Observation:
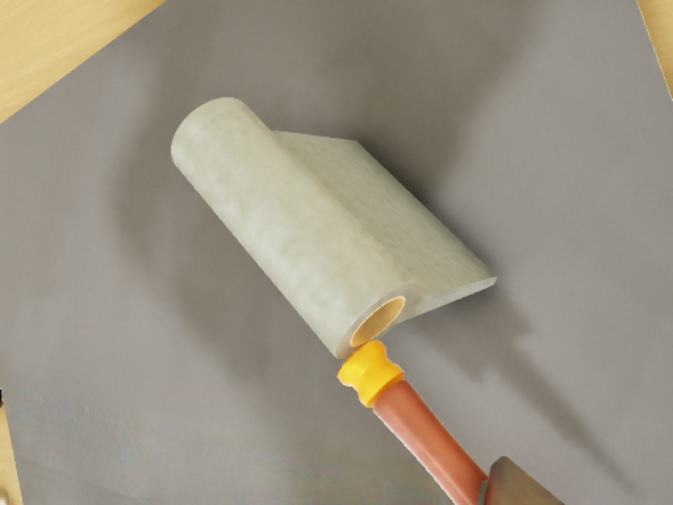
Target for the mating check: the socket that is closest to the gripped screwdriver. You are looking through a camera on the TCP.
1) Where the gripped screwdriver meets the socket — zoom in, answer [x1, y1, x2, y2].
[230, 185, 550, 505]
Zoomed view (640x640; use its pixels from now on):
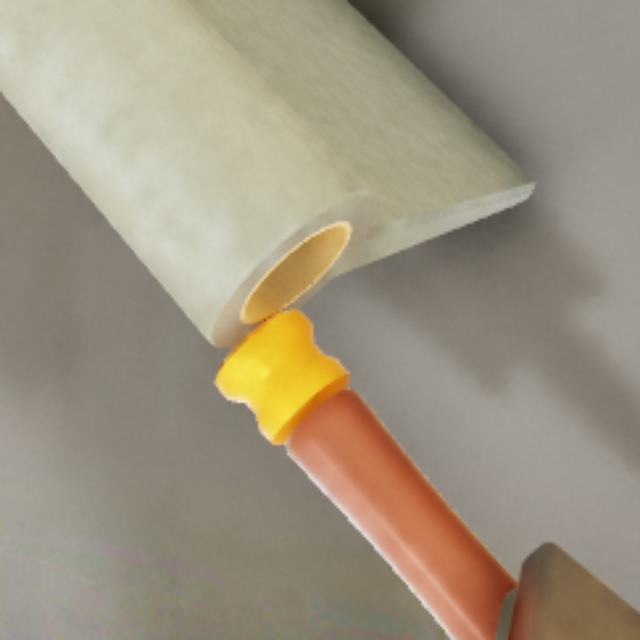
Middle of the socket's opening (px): (296, 273)
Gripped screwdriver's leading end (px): (255, 344)
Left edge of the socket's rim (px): (246, 317)
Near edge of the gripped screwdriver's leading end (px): (244, 334)
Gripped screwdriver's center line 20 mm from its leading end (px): (387, 497)
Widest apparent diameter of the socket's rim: 133 px
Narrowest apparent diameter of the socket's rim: 37 px
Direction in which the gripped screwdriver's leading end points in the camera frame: [-0.63, -0.68, 0.37]
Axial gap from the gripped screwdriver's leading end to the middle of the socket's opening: 1.4 mm
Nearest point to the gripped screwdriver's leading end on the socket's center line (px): (305, 283)
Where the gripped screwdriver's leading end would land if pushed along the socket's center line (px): (246, 334)
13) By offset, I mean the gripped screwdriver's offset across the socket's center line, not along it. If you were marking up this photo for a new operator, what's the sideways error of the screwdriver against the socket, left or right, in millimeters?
Left, 7.9 mm
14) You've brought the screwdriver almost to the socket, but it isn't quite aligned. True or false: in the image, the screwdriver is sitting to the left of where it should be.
True
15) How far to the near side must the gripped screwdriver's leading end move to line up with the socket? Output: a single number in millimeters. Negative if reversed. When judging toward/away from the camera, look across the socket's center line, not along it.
4.6
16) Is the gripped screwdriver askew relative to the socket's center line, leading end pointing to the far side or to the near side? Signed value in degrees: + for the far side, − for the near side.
-2
